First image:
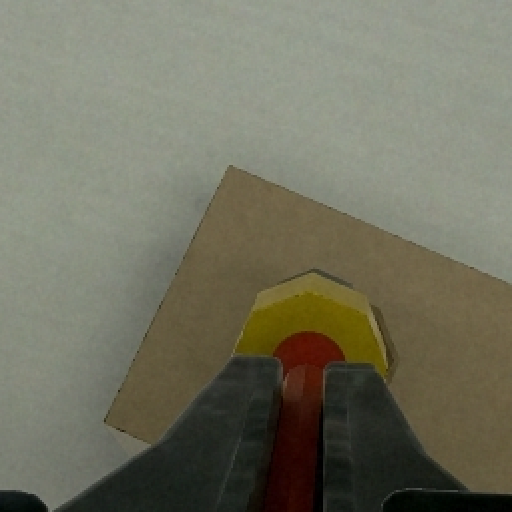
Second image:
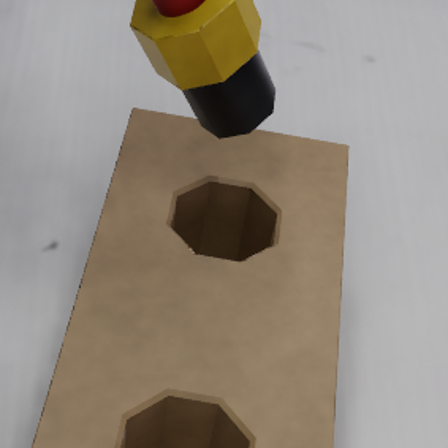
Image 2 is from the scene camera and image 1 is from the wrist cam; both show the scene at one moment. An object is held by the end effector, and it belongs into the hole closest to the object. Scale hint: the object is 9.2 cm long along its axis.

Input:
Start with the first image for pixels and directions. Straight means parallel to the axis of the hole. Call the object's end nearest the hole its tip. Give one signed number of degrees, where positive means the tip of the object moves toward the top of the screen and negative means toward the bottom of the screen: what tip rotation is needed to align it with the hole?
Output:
-28
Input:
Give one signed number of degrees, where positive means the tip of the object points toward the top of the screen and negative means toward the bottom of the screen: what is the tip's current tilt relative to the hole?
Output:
28
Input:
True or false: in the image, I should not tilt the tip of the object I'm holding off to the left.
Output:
False
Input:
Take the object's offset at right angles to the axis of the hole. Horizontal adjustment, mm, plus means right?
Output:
3.6 mm
